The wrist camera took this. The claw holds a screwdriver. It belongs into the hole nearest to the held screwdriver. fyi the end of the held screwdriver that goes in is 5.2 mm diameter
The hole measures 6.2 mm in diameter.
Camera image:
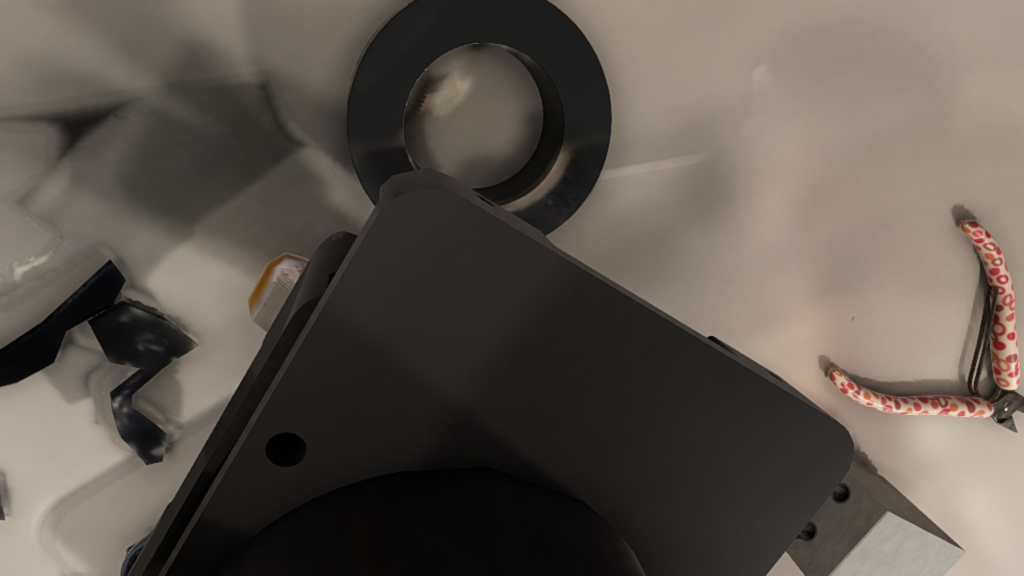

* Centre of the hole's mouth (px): [807, 531]
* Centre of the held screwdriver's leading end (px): [808, 536]
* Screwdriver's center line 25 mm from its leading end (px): [760, 514]
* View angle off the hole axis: 38°
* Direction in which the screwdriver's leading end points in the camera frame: [0.81, 0.44, 0.38]
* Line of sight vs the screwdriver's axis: 38°
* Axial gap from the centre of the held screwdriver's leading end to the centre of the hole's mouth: 3.0 mm
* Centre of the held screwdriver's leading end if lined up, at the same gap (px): [802, 528]
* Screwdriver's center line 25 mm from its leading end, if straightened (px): [760, 515]
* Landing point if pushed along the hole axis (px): [813, 539]
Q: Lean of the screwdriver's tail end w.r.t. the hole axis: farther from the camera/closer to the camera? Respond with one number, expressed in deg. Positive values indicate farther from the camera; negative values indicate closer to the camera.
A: 0
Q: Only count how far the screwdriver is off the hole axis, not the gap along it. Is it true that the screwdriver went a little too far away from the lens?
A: No
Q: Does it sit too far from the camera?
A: No.
